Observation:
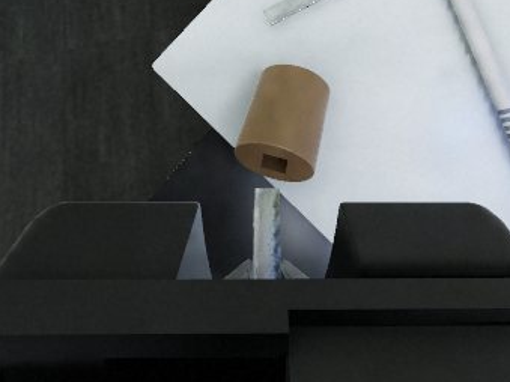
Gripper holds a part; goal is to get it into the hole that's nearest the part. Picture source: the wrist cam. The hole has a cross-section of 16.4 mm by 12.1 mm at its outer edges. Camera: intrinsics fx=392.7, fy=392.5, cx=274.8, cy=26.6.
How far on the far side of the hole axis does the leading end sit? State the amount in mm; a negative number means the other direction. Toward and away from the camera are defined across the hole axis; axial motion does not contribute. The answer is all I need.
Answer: -2.6
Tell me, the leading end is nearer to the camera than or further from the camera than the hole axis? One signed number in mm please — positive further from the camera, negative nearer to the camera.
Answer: -2.6
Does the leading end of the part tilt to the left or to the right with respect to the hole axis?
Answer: left
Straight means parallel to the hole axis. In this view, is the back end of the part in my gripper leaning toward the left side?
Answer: No
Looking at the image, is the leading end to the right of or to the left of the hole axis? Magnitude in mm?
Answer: 0.6 mm right
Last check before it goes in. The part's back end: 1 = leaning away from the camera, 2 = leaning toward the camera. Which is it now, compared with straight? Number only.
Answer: 2
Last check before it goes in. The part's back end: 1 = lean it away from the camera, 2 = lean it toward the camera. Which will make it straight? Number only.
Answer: 1
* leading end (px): [266, 194]
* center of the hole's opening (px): [273, 163]
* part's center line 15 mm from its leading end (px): [266, 233]
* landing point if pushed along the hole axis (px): [275, 161]
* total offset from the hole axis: 2.6 mm
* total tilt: 16°
